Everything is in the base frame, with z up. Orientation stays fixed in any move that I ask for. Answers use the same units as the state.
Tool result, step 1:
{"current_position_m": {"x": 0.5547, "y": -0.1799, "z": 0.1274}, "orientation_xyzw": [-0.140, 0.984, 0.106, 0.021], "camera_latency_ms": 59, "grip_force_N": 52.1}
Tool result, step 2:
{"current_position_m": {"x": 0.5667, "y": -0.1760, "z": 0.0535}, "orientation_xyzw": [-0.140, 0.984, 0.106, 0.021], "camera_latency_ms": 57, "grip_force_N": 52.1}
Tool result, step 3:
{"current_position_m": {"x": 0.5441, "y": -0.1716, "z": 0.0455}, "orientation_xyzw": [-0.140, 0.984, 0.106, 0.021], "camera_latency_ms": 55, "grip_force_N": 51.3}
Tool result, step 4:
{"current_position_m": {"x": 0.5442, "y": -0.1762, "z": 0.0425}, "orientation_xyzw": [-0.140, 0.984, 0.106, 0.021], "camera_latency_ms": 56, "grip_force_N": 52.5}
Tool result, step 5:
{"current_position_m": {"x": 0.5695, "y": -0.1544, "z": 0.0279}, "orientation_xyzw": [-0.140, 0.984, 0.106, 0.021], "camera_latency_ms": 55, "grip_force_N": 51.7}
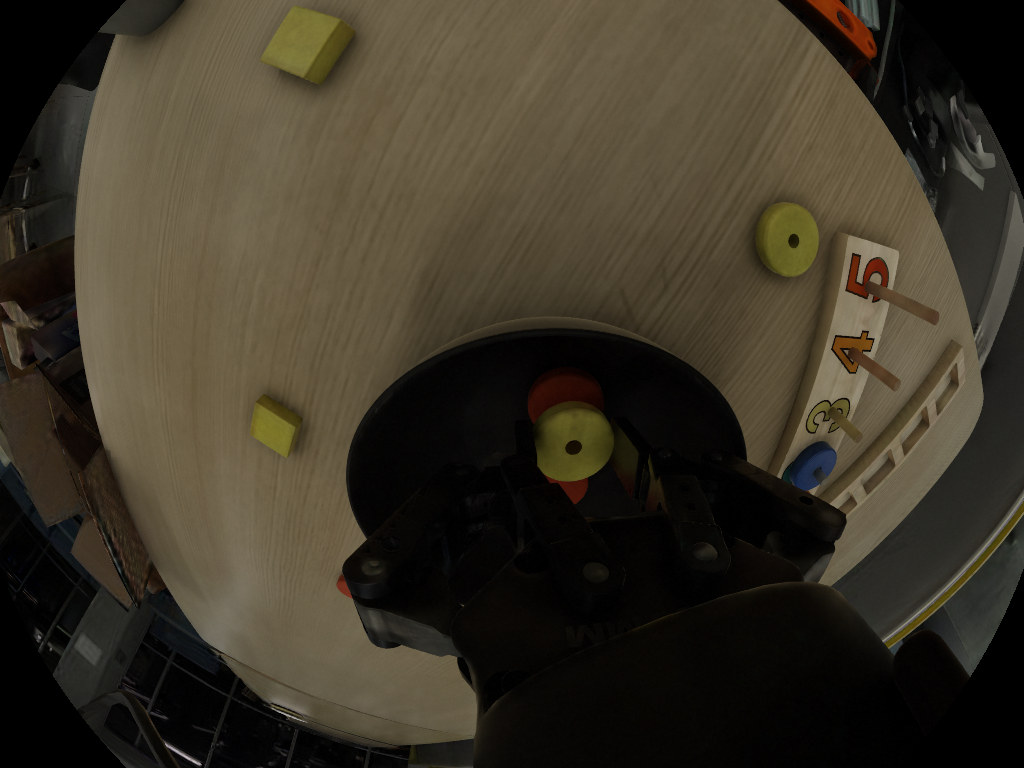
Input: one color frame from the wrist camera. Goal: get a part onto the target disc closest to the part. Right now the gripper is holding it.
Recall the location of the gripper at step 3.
{"x": 0.5441, "y": -0.1716, "z": 0.0455}
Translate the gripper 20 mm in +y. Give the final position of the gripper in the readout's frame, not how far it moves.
{"x": 0.5695, "y": -0.1344, "z": 0.0279}
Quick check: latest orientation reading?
[-0.140, 0.984, 0.106, 0.021]
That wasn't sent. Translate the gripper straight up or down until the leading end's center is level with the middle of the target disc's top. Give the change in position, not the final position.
{"x": 0.0000, "y": 0.0000, "z": -0.0132}
